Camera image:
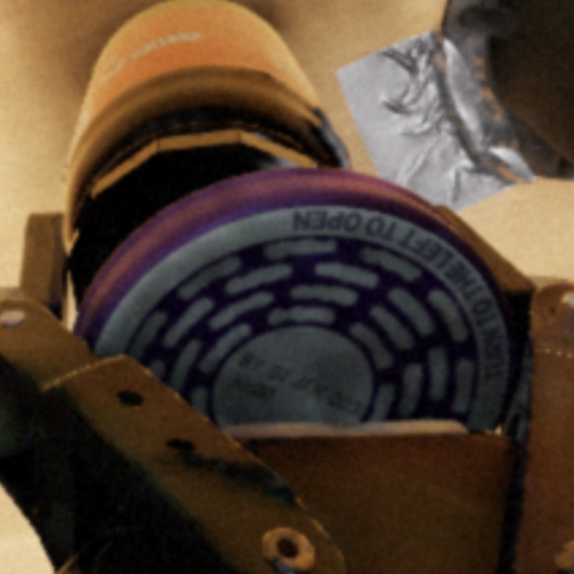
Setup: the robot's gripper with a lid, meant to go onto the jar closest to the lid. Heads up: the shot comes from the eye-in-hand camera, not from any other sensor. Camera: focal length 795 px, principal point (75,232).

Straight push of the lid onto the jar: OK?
No. Swing the lid's tail end 7 deg left, pivoting on its leading end. Shift the lid 9 mm left and 5 mm to the far side. Then push it straight on.
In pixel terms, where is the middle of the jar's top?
(213,278)
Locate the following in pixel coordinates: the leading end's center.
(279,365)
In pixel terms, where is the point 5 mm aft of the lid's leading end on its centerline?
(287,384)
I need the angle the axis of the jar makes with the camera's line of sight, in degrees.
30
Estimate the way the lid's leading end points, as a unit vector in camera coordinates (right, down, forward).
[-0.01, -0.41, 0.91]
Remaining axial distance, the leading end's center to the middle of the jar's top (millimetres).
39 mm
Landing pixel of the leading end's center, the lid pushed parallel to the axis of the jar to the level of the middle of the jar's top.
(254,250)
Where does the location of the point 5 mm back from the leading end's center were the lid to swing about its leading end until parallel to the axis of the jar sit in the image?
(283,385)
